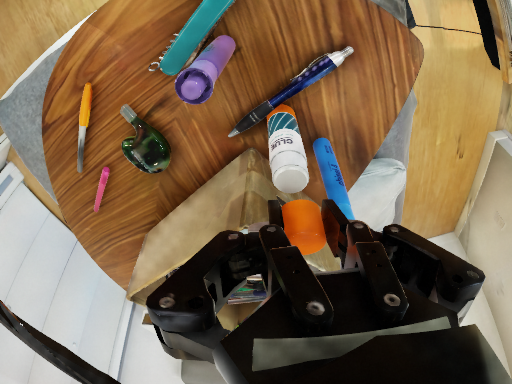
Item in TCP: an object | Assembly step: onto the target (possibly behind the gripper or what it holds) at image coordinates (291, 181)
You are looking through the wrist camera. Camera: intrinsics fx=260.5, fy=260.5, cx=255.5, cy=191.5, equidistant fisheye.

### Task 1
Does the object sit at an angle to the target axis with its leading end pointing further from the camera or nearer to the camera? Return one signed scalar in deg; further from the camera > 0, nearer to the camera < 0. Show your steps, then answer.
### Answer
If it were straight, the object would be seen about 47° from end-on
It's seen about 54° from end-on
Its rear end leans 54 - 47 = 7° further from the camera, so its leading end points nearer to the camera
So: -7
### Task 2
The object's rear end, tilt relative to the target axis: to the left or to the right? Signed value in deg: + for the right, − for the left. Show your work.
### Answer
Leading end at (299, 212)
20 mm back along its center line: (302, 238)
If it were straight, that would be at (302, 236)
The difference has a component of 0.3 px to the right
At about 1.64 px/mm, that's 0.3 / 1.64 = 0.2 mm
Its rear end leans asin(0.2 / 20) = 1° that way, so its leading end points to the left
So: 1
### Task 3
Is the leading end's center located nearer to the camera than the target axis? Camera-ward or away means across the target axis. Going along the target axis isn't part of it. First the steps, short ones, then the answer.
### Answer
Leading end at (299, 212), target at (291, 181)
Gap along the axis ≈ 14.5 mm
Pushed straight on, it lands at (296, 197)
Its miss has a component of 16.1 px further from the camera
Scale that way ≈ 1.1 px/mm
Offset = 16.1 / 1.1 = 14.6 mm
So: no
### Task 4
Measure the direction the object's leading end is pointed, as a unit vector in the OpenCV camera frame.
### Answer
[-0.01, -0.75, 0.66]
